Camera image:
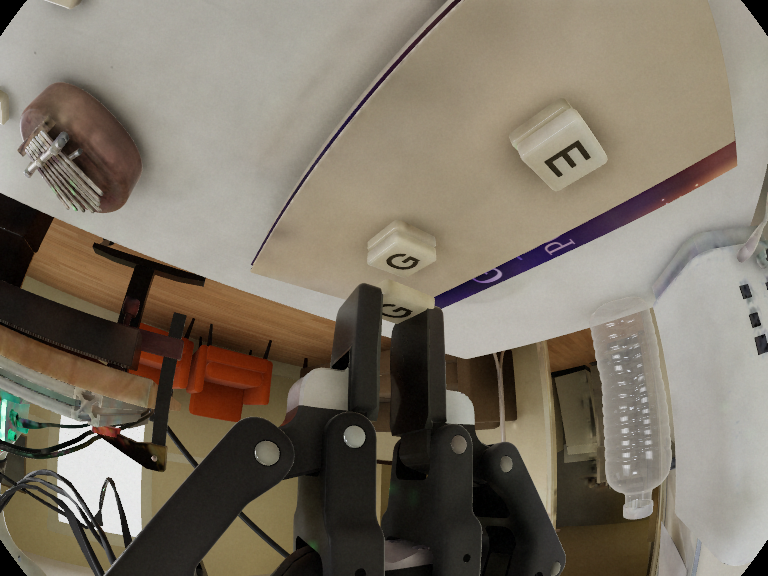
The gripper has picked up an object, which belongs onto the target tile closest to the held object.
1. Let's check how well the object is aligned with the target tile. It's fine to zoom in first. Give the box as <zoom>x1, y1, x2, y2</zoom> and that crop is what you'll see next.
<zoom>320, 190, 470, 340</zoom>
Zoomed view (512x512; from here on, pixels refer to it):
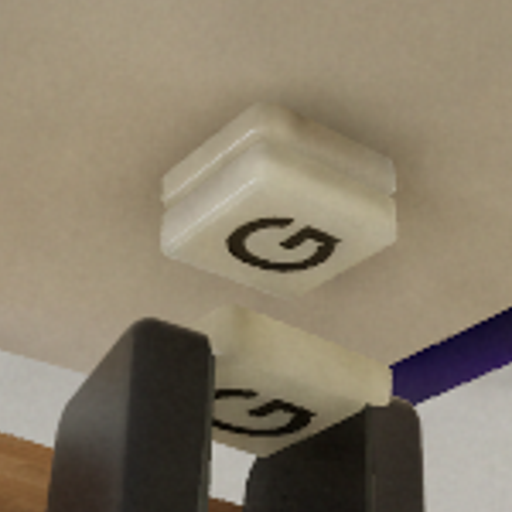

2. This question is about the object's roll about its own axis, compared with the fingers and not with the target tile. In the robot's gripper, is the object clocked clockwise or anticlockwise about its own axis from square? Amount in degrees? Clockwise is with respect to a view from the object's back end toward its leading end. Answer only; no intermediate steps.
clockwise, 6.3 degrees

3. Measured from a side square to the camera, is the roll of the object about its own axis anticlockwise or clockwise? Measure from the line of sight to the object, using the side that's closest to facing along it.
clockwise

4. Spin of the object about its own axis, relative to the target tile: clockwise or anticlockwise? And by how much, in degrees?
anticlockwise, 2.5 degrees

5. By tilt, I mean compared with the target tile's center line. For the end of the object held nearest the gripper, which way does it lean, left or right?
left

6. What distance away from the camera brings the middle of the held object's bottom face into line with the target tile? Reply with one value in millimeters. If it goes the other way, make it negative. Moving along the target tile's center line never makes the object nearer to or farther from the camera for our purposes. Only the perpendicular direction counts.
+6.6

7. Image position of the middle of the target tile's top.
x=278, y=248

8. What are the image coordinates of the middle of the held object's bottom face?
x=256, y=366

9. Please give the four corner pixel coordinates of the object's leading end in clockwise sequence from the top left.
x=120, y=364, x=229, y=298, x=399, y=368, x=277, y=420

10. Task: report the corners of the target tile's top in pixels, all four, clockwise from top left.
x=154, y=255, x=263, y=177, x=405, y=241, x=291, y=306

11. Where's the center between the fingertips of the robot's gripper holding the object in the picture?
x=239, y=404

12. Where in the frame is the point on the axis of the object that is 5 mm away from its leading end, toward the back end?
x=251, y=415

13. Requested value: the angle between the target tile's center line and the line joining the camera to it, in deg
59.5 degrees

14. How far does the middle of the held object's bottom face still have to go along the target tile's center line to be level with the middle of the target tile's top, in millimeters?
17.0 mm

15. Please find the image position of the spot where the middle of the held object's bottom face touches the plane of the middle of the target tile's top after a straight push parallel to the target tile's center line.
x=257, y=215

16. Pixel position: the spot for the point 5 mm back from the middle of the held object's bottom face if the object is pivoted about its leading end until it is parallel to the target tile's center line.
x=256, y=415

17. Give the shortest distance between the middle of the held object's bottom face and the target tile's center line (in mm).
7.0 mm
